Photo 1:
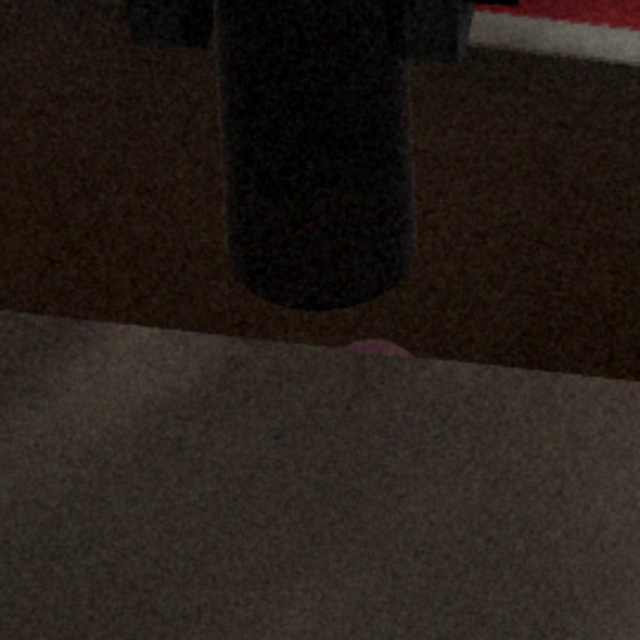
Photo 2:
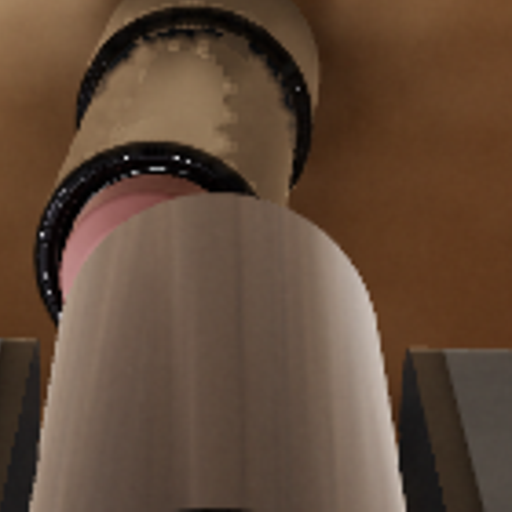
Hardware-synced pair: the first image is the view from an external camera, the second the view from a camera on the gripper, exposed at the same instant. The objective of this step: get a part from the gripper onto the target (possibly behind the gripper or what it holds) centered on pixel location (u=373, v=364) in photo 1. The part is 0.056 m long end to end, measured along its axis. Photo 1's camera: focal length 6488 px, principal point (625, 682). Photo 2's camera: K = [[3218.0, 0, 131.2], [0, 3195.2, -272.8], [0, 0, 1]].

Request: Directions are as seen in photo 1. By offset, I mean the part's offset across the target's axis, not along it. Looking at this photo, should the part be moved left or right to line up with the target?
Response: It should be moved right.
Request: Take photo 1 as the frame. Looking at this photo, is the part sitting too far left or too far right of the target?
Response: It's sitting too far left.
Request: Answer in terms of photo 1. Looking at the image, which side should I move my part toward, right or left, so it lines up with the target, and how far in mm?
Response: Right, 5.4 mm
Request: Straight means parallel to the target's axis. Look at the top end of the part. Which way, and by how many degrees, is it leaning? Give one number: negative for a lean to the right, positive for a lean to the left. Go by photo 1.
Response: +3°
